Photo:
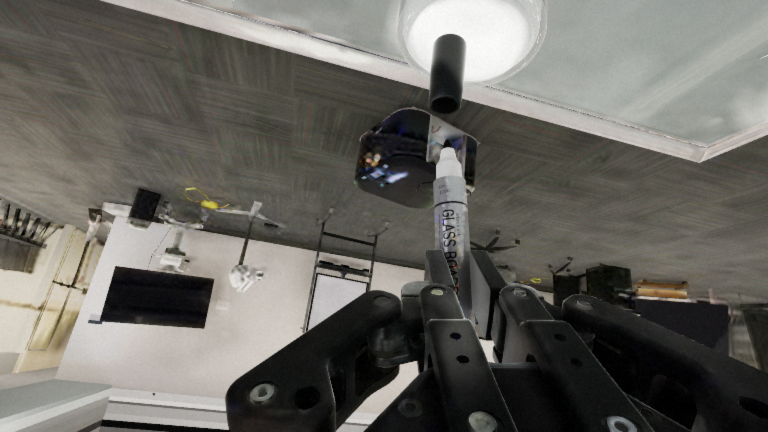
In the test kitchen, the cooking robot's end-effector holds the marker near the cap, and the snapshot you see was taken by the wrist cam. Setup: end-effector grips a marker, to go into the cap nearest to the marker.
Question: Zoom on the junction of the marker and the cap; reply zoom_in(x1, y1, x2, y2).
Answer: zoom_in(400, 90, 510, 200)
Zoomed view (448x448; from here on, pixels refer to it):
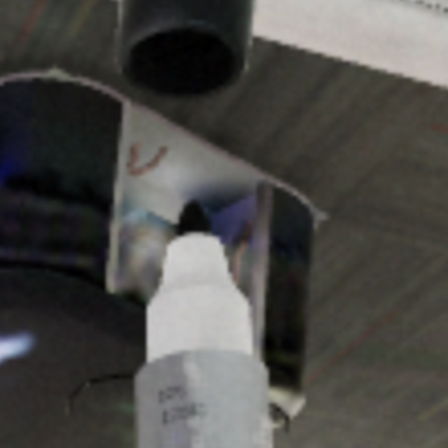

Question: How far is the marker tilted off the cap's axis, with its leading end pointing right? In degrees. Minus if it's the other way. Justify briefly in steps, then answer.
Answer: Leading end at [191, 202]
30 mm back along its center line: [203, 421]
If it were straight, that would be at [174, 421]
The difference has a component of 29.1 px right
At about 8.5 px/mm, that's 29.1 / 8.5 = 3.4 mm
Its back end leans asin(3.4 / 30) = 7° that way, so its leading end points left
So: -7

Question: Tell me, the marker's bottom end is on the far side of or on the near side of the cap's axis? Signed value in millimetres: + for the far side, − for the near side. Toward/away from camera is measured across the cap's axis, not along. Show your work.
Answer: Leading end at [191, 202], cap at [181, 63]
Gap along the axis ≈ 14.1 mm
Pushed straight in, it lands at [199, 106]
Its miss has a component of 41.9 px to the far side
Scale that way ≈ 4.74 px/mm
Offset = 41.9 / 4.74 = 8.8 mm
So: 8.8

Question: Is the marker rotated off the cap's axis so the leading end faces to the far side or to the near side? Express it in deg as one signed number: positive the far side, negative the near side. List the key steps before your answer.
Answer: If it were straight, the marker would be seen about 59° from end-on
It's seen about 59° from end-on
Its back end leans 59 - 59 = 0°
So: 0
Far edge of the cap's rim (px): [179, 95]
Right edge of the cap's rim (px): [236, 65]
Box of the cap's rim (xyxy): [127, 29, 236, 95]
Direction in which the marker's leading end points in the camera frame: [0.01, -0.94, 0.34]
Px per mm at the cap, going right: 8.2
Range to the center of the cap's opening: 20.0 cm
